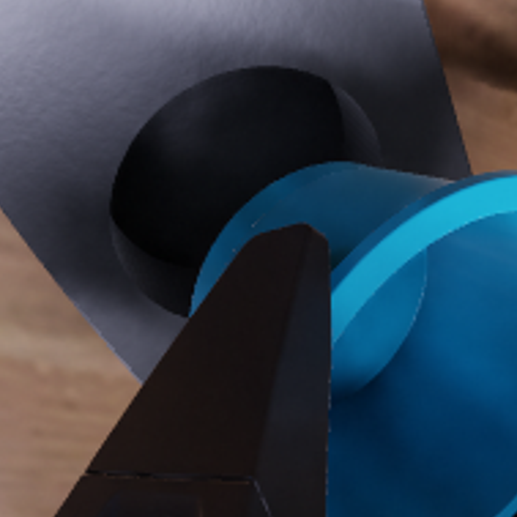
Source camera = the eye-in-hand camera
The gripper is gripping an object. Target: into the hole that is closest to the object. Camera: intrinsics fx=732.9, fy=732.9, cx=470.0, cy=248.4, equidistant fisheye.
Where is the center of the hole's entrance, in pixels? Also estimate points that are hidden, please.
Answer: (253, 205)
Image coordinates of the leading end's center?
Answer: (318, 298)
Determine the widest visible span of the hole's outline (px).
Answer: 287 px
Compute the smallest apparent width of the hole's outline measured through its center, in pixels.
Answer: 241 px
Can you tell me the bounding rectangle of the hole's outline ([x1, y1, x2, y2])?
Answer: [109, 66, 383, 323]
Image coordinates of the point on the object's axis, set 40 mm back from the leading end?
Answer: (458, 402)
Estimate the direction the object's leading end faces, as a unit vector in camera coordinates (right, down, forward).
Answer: [-0.68, -0.36, 0.64]
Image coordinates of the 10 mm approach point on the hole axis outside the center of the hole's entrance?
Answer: (266, 227)
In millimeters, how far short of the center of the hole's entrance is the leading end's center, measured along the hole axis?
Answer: 30.9 mm
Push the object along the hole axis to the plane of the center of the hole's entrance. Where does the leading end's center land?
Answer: (269, 220)
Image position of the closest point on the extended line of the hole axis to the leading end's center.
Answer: (300, 282)
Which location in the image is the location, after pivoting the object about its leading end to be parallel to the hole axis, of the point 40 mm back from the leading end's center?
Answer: (414, 441)
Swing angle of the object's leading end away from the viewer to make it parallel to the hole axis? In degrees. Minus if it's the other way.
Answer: -1
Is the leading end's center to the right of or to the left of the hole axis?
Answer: right
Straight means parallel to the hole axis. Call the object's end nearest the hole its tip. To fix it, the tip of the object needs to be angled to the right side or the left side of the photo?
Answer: It needs to be angled to the right side.
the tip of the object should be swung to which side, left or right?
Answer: right
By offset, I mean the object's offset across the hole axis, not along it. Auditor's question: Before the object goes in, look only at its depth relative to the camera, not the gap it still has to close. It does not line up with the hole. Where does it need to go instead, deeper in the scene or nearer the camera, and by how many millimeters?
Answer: Nearer the camera, 5.8 mm
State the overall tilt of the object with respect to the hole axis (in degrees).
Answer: 13°
